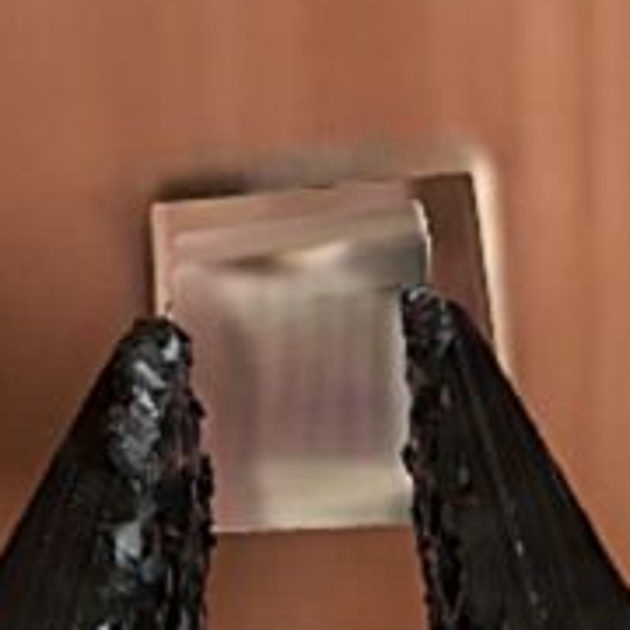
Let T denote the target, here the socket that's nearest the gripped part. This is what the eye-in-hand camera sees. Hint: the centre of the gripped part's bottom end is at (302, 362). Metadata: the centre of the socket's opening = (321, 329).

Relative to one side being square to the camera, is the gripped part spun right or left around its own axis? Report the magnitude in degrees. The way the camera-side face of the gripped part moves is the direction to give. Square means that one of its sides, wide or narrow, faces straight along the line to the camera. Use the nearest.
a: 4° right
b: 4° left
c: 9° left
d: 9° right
b

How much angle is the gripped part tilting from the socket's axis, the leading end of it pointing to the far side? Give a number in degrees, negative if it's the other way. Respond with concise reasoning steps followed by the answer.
If it were straight, the gripped part would be seen about 22° from end-on
It's seen about 40° from end-on
Its tail end leans 40 - 22 = 18° to the far side, so its leading end points to the near side
Answer: -18

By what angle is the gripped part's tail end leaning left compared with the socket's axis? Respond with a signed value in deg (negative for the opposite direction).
2

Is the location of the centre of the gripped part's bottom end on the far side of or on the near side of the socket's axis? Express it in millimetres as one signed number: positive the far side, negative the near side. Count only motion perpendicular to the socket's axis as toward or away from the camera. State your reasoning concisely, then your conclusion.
Leading end at (302, 362), socket at (321, 329)
Gap along the axis ≈ 11.5 mm
Pushed straight in, it lands at (300, 321)
Its miss has a component of 9.5 px to the near side
Scale that way ≈ 9.06 px/mm
Offset = 9.5 / 9.06 = 1.0 mm
Answer: -1.0

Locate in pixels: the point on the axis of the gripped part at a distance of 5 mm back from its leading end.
(302, 398)

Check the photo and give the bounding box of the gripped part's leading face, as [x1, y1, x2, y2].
[154, 195, 423, 491]
